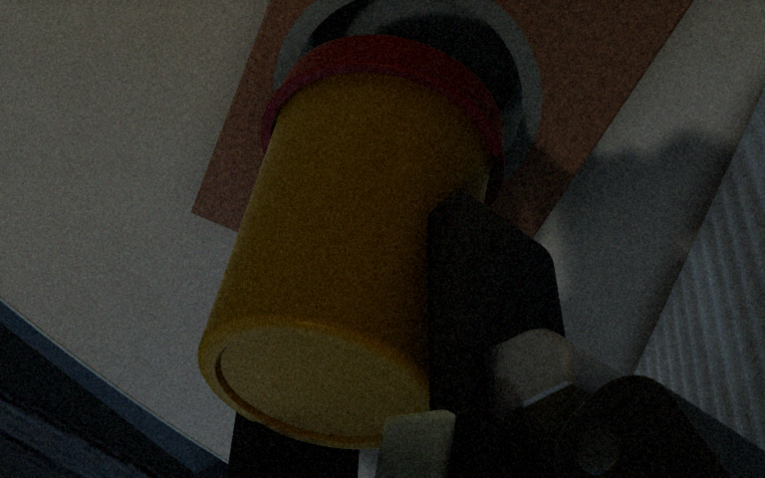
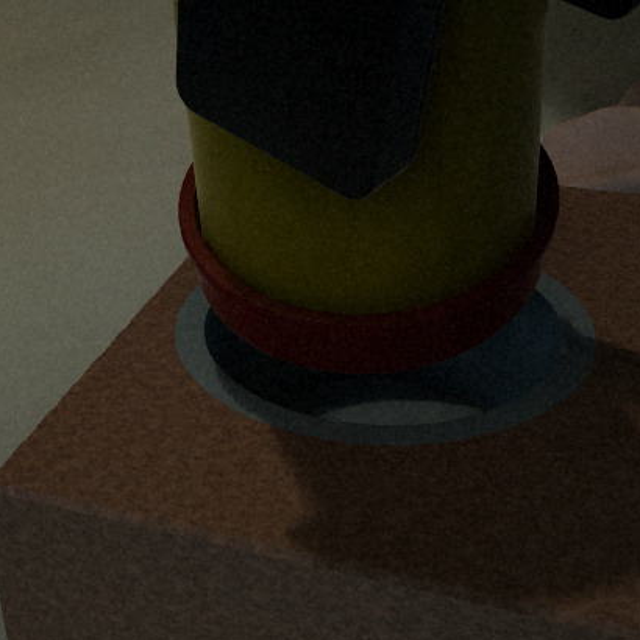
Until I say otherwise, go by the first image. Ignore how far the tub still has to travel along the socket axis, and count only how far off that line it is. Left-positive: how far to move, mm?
-2.0 mm
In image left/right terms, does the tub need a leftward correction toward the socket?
No
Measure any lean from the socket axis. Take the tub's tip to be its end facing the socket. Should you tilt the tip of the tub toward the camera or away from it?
away
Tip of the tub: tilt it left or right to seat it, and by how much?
Left by 2°
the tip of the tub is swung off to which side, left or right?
right
